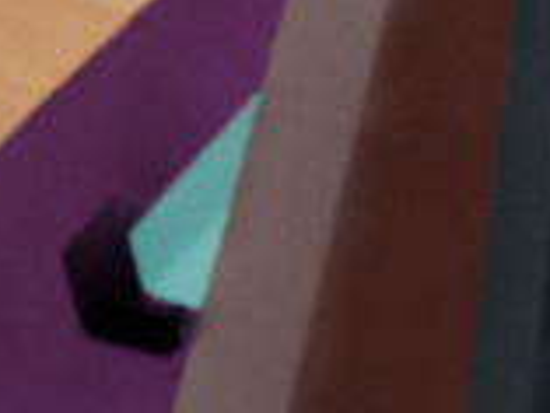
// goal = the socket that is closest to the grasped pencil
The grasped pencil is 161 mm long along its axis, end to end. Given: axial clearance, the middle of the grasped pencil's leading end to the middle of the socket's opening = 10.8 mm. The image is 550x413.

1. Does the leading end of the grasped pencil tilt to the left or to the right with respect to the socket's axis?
left

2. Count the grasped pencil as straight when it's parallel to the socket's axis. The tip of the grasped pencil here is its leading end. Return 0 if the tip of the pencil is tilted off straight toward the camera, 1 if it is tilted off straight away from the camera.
0

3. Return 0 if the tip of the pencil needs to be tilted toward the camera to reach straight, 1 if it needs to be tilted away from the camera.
1

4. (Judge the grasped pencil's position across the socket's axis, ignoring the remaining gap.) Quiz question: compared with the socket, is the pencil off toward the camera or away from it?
Toward it

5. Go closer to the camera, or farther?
Farther.

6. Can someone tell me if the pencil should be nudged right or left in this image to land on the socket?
It should be nudged left.

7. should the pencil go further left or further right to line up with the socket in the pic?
further left

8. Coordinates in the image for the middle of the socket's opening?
[143, 274]

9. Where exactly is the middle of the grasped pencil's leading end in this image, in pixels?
[181, 253]

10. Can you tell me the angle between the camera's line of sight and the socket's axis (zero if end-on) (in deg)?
18 deg

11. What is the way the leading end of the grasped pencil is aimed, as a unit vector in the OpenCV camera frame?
[-0.36, 0.53, 0.77]

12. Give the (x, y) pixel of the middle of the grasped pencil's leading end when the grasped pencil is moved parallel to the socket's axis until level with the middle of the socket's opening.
[170, 296]
